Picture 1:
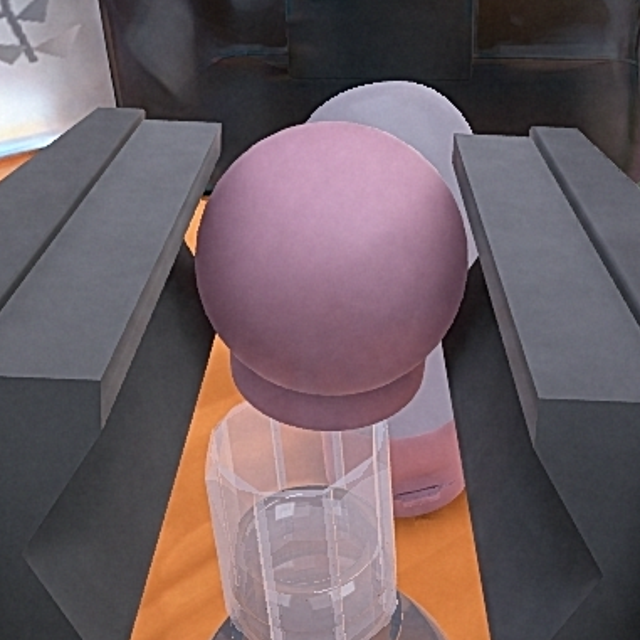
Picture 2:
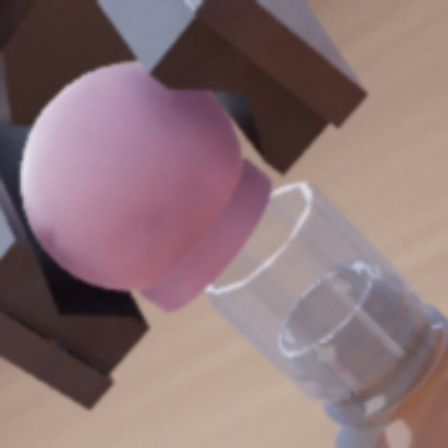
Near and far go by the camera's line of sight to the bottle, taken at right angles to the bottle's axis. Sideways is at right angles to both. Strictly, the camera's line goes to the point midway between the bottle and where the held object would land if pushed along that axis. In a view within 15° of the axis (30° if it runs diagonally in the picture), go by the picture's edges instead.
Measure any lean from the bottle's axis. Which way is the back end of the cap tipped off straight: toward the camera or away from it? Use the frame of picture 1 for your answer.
The back end is tipped toward the camera.
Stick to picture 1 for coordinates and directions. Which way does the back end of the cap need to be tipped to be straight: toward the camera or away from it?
The back end needs to be tipped away from the camera.
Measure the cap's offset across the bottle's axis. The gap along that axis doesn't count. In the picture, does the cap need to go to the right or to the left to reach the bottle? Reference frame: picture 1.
It needs to go to the left.
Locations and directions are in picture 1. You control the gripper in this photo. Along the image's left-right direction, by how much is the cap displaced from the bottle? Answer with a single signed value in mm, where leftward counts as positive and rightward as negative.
-4 mm
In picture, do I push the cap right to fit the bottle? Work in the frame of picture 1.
No
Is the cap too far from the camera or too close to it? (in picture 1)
Too far from the camera, by 5 mm.
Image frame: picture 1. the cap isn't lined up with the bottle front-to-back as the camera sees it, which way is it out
back, away from the camera
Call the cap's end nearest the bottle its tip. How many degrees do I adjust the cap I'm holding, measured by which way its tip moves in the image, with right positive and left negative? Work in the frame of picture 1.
6°
